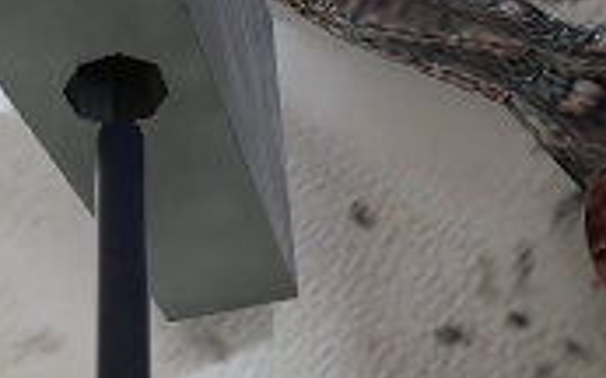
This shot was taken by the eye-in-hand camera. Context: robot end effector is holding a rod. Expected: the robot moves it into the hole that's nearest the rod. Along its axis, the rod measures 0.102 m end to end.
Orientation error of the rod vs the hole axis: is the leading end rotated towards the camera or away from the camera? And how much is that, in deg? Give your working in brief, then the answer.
If it were straight, the rod would be seen about 53° from end-on
It's seen about 39° from end-on
Its back end leans 53 - 39 = 14° towards the camera, so its leading end points away from the camera
Answer: Away, 14 deg
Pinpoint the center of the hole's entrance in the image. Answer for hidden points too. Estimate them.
[116, 92]
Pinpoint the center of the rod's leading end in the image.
[120, 138]
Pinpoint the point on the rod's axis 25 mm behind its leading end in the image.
[123, 317]
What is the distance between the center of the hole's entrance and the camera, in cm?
10.7 cm
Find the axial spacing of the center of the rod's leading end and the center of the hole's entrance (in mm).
5.5 mm
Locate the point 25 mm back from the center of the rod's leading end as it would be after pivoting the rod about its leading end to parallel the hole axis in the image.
[127, 353]
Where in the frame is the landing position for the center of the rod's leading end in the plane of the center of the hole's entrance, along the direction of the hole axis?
[119, 95]
